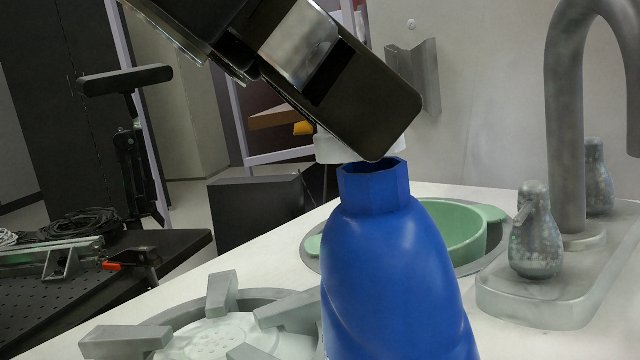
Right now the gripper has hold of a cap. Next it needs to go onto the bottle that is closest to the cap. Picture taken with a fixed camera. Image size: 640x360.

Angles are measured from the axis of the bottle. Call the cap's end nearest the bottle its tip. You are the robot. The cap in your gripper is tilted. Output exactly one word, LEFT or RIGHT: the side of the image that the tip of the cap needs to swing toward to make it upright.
LEFT
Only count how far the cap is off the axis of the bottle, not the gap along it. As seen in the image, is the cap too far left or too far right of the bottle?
Too far left
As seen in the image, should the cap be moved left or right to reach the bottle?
Right
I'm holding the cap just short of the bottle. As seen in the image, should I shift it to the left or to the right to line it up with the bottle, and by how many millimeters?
To the right, 2.4 mm
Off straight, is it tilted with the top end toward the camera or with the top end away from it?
Top away
